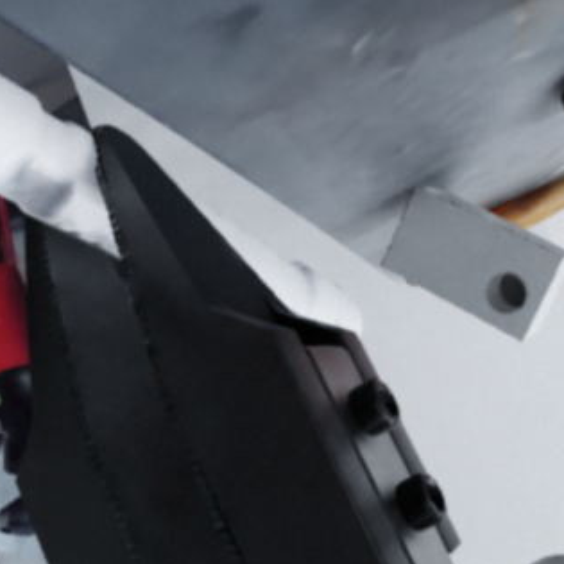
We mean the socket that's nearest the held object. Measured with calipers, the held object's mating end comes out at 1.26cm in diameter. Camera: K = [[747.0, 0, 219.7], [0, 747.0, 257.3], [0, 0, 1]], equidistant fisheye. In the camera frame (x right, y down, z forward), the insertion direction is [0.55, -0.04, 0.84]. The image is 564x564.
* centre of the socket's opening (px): (505, 293)
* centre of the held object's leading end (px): (342, 329)
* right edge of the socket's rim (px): (526, 293)
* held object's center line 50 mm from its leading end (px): (151, 225)
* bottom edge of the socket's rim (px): (505, 314)

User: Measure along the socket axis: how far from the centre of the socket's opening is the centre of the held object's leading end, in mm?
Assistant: Hard to tell from nearly end-on: roughly 128 to 157 mm. A side view would help.
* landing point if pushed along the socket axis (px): (505, 279)

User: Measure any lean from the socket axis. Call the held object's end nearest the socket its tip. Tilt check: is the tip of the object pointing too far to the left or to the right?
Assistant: right

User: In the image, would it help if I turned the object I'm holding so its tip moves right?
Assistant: No

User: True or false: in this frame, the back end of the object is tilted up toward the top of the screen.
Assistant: True

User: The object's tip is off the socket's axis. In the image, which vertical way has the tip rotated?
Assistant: Down

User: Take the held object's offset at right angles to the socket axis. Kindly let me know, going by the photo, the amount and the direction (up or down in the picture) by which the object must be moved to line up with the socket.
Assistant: Down, 5 mm

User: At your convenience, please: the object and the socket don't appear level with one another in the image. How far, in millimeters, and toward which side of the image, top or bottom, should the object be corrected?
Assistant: Toward the bottom, 5 mm
